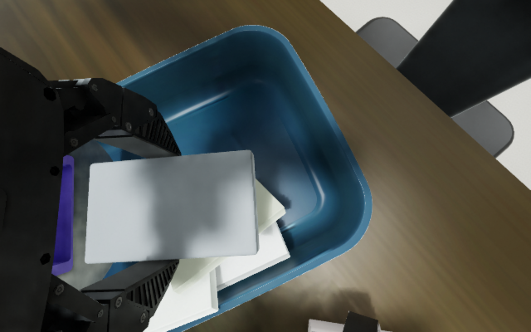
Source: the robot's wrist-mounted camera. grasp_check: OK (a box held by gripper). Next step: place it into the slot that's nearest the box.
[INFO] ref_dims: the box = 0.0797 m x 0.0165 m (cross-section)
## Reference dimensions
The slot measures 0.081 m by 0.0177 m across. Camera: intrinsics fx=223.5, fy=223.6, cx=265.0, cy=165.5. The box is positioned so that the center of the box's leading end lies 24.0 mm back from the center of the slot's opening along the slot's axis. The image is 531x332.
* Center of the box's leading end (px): (94, 211)
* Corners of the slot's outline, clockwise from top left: (51, 161), (72, 165), (70, 260), (48, 267)
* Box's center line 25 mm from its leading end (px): (122, 209)
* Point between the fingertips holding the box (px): (170, 206)
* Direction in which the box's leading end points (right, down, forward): [-0.99, 0.08, 0.07]
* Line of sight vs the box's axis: 48.2°
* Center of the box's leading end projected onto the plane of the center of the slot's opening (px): (67, 215)
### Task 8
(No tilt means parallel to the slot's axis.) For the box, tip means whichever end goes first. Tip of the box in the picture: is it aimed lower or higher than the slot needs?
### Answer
higher
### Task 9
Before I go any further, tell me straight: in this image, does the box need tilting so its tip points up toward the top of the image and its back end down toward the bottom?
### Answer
No
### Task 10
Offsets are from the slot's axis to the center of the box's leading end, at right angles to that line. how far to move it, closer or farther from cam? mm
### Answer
closer, 5.0 mm
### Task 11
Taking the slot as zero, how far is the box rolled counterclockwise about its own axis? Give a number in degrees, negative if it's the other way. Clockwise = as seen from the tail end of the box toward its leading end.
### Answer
-0.2
